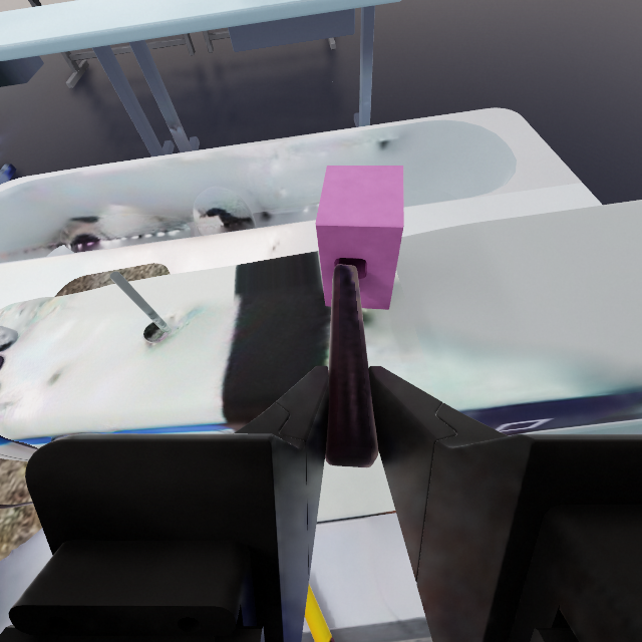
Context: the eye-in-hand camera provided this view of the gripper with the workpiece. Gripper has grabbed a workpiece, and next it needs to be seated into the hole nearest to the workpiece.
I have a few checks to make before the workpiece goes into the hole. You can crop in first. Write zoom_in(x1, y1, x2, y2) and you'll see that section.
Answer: zoom_in(300, 240, 430, 370)
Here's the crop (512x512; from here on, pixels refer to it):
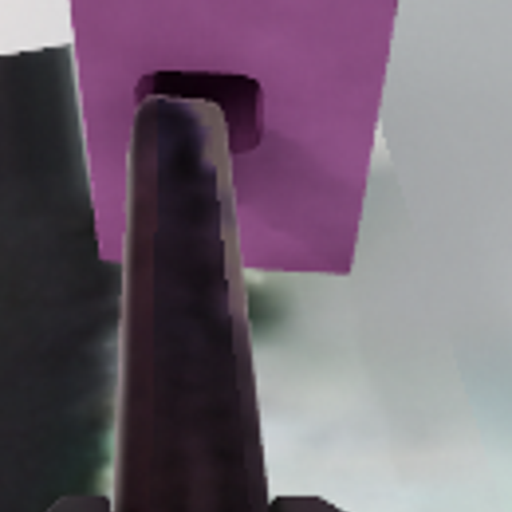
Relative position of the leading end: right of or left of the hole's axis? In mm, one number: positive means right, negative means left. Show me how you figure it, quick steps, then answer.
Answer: Leading end at [175, 127], hole at [199, 113]
Gap along the axis ≈ 2.1 mm
Pushed straight in, it lands at [177, 113]
Its miss has a component of 22.3 px left
Scale that way ≈ 8.28 px/mm
Offset = 22.3 / 8.28 = 2.7 mm
So: -2.7
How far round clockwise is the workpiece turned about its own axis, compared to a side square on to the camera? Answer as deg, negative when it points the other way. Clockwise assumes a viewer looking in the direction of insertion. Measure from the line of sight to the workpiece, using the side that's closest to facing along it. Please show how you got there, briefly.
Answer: Across its leading end, its midline runs from [133, 123] to [217, 131]
Square to the camera, that would run from [132, 129] to [218, 125]
So it's rolled about 10° clockwise
So: 10
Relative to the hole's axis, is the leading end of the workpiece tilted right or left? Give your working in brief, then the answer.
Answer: Leading end at [175, 127]
50 mm back along its center line: [186, 463]
If it were straight, that would be at [130, 511]
The difference has a component of 50.1 px right
At about 10.41 px/mm, that's 50.1 / 10.41 = 4.8 mm
Its rear end leans asin(4.8 / 50) = 6° that way, so its leading end points left
So: Left
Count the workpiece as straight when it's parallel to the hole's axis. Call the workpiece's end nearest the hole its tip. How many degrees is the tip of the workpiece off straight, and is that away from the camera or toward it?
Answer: 11°, away from the camera
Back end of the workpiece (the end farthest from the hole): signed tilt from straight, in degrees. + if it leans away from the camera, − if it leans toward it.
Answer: -11°
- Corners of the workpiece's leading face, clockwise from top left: [138, 87], [225, 96], [210, 164], [127, 156]
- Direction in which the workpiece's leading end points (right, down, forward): [0.03, -0.73, 0.68]
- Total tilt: 13°
